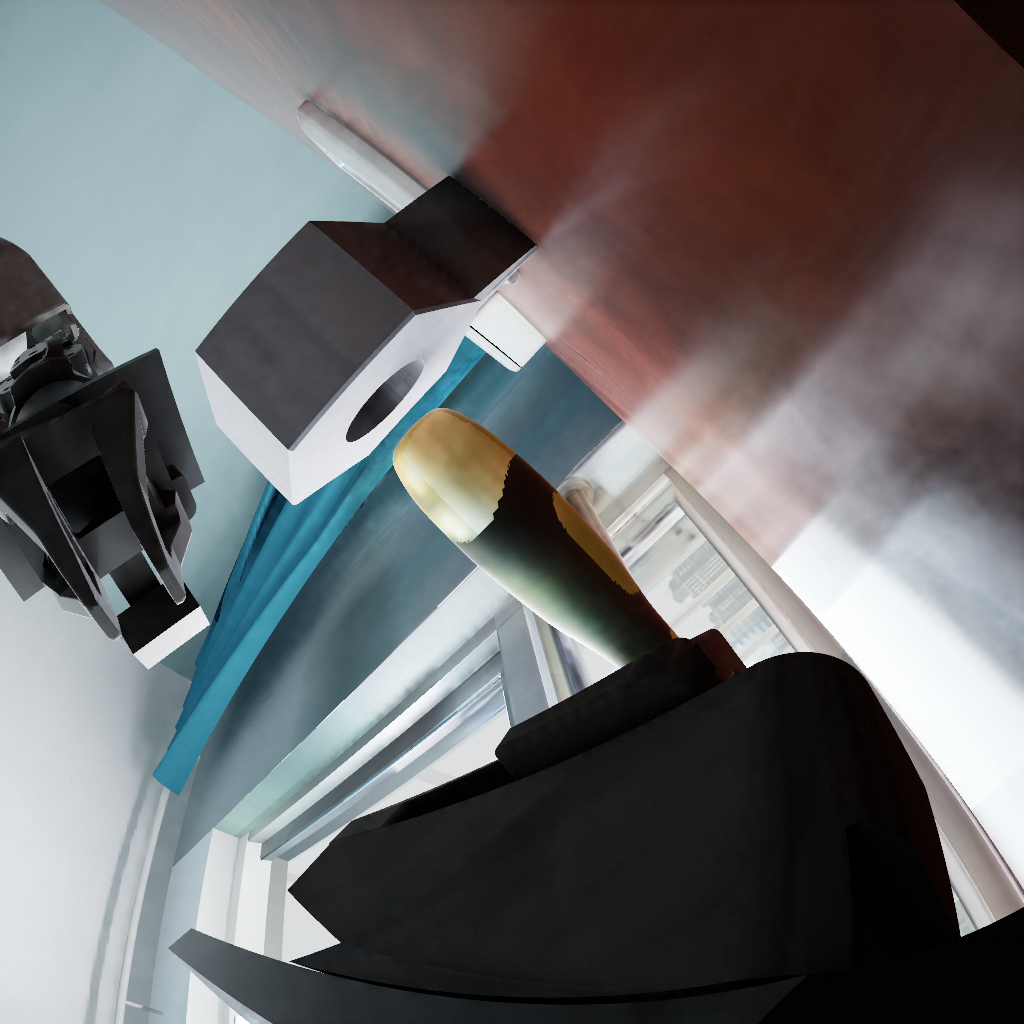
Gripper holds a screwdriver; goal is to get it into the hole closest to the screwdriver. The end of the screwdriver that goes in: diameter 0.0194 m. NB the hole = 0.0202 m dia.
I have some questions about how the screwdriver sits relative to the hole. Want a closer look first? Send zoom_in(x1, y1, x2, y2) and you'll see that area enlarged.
zoom_in(230, 280, 660, 710)
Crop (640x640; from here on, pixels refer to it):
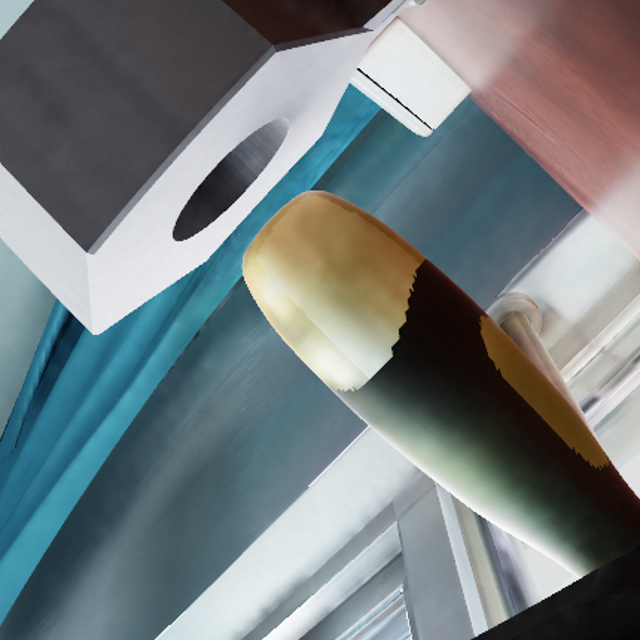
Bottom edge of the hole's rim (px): (175, 241)
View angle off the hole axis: 76 degrees
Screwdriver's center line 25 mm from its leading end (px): (413, 355)
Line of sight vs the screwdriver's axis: 81 degrees
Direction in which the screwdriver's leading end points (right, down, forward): [-0.73, -0.68, -0.10]
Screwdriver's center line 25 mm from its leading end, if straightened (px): (413, 355)

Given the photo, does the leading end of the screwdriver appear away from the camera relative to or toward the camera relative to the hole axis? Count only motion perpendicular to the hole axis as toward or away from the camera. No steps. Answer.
Away

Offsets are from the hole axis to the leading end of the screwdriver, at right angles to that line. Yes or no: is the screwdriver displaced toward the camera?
No
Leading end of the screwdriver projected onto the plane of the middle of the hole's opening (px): (234, 187)
